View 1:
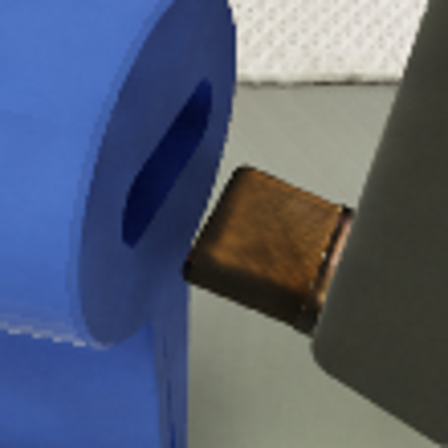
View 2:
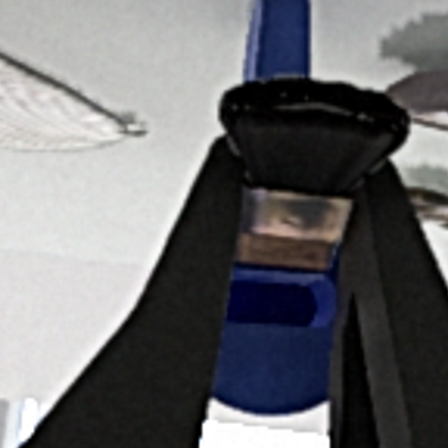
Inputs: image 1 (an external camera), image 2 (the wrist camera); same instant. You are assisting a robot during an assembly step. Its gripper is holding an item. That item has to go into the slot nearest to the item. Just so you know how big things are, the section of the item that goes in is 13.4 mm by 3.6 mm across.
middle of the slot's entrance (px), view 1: (171, 157)
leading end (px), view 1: (209, 215)
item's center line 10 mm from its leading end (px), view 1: (323, 265)
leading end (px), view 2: (282, 257)
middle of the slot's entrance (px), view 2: (272, 297)
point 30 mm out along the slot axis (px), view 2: (294, 285)
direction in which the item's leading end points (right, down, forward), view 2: [-0.06, 0.53, 0.85]
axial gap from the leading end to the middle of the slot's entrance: 3.3 mm
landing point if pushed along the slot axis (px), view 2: (280, 258)
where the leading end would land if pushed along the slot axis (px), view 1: (169, 207)
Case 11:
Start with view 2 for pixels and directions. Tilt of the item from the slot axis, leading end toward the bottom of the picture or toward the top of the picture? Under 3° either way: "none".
down
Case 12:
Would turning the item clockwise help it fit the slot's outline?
No.
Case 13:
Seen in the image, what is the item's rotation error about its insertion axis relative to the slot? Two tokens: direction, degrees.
clockwise 3.4
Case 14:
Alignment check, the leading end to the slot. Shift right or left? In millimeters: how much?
left, 1.0 mm
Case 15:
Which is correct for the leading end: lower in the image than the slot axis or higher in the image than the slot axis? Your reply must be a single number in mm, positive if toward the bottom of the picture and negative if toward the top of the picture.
-4.8
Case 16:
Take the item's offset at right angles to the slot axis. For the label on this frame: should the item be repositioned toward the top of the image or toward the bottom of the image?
Bottom
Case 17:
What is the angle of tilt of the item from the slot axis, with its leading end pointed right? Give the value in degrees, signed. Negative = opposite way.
-0.8
